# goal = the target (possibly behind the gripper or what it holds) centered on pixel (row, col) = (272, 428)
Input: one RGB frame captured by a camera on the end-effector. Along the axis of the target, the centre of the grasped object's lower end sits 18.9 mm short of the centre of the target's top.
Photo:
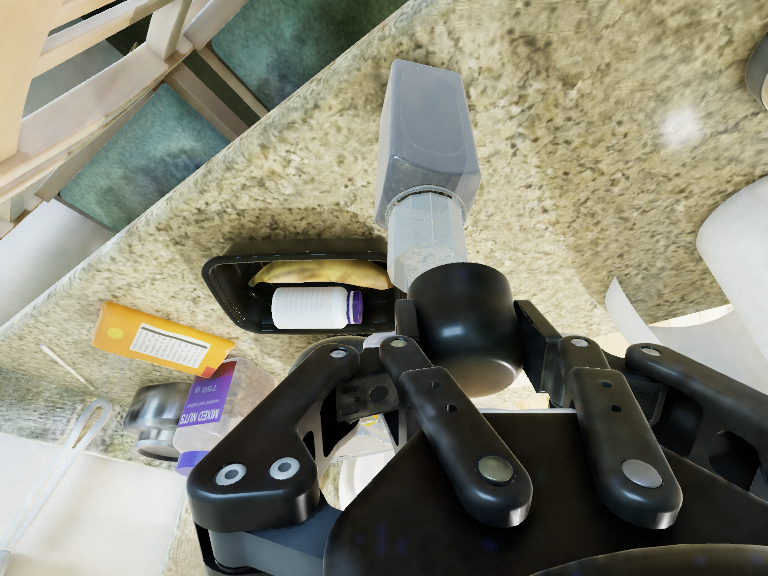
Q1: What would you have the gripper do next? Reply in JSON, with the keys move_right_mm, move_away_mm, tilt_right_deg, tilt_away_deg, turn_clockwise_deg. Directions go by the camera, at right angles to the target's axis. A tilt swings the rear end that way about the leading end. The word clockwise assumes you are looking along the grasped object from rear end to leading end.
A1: {"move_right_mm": -13.0, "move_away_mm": 4.1, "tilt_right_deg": 1, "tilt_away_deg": 1, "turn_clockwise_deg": 0}
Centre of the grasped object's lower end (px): (458, 296)
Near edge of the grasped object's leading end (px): (456, 262)
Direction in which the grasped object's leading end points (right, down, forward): [0.04, -0.79, 0.61]
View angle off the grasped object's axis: 54 deg
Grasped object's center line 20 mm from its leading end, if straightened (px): (462, 334)
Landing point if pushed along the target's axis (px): (454, 264)
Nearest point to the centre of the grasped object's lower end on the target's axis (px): (429, 303)
